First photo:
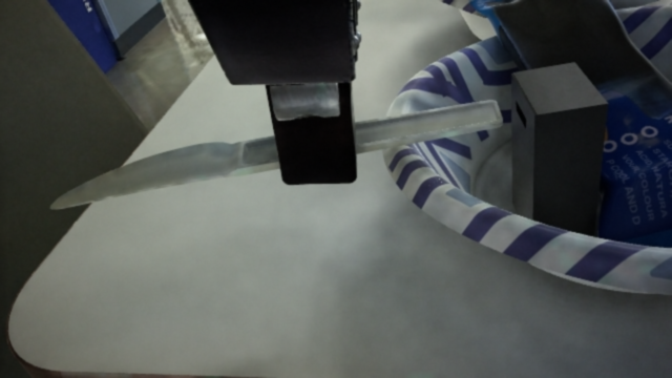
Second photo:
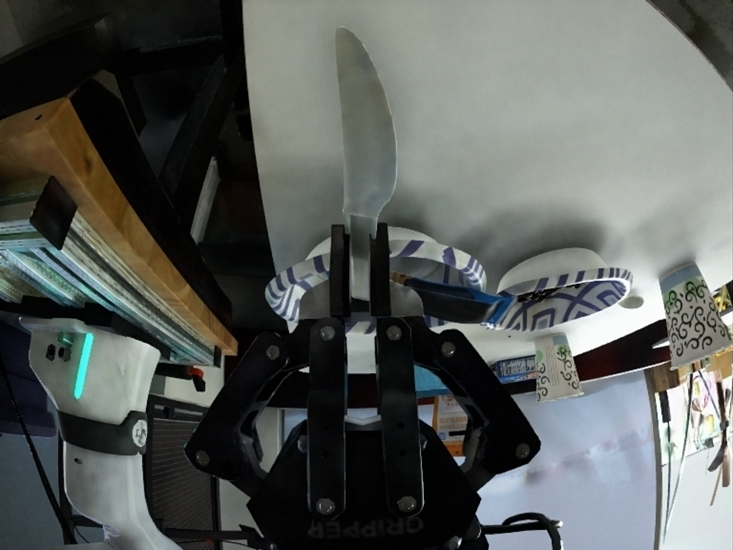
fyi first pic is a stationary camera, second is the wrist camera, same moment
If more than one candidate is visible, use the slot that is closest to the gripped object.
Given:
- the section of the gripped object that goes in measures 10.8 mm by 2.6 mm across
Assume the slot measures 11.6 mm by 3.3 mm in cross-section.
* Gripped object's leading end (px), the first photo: (499, 113)
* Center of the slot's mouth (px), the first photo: (521, 114)
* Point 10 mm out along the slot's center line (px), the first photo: (485, 120)
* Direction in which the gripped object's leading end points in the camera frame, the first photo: [0.97, -0.17, -0.15]
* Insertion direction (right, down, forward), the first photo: [0.98, -0.15, -0.12]
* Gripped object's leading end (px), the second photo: (361, 297)
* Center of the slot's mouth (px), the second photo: (361, 299)
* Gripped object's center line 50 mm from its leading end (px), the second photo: (361, 249)
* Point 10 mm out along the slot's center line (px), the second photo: (361, 292)
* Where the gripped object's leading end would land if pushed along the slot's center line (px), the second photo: (361, 301)
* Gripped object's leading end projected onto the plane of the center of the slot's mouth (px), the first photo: (520, 109)
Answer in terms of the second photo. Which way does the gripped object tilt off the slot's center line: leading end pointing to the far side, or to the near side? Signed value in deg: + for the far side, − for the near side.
-2
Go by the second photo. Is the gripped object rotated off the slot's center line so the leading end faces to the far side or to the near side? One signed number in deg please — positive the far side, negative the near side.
-2
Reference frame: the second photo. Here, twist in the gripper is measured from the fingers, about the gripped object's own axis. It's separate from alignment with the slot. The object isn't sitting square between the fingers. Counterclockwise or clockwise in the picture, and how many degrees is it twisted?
Clockwise, 12°
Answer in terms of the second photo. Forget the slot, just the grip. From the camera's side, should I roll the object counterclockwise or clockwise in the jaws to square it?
counterclockwise
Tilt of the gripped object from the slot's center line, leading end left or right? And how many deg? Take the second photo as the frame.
Left, 1°
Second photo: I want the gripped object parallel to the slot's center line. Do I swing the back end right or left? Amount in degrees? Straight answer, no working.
Left, 1°
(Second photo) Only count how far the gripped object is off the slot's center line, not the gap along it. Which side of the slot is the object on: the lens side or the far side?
the lens side
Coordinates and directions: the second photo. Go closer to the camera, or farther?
Farther.
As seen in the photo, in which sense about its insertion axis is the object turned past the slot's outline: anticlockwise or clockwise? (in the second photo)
clockwise
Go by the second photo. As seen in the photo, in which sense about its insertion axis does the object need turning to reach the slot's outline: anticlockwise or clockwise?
anticlockwise
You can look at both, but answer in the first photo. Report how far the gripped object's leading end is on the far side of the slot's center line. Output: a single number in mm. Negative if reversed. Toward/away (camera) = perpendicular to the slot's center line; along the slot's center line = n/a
-0.7
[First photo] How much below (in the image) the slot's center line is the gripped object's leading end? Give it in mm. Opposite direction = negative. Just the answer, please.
-1.4
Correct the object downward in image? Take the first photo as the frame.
Yes
